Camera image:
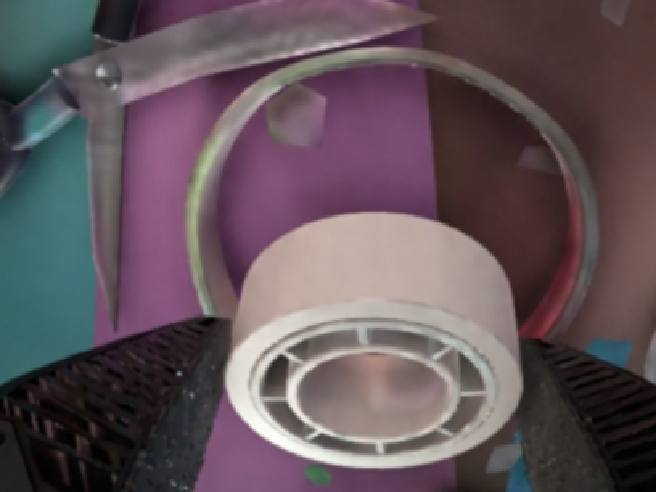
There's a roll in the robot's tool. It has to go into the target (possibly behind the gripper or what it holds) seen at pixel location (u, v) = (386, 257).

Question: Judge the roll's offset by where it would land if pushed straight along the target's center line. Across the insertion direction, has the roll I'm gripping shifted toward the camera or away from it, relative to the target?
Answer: It has shifted away from the camera.
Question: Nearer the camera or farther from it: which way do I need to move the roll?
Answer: Nearer the camera.
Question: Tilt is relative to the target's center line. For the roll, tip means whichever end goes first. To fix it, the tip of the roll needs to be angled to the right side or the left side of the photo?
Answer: It needs to be angled to the right side.
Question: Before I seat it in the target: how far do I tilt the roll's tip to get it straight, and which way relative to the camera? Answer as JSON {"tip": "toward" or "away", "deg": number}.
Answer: {"tip": "away", "deg": 17}
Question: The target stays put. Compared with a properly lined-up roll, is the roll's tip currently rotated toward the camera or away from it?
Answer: The tip is rotated 17° toward the camera.
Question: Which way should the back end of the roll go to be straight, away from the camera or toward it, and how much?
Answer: Toward the camera, 17 degrees.
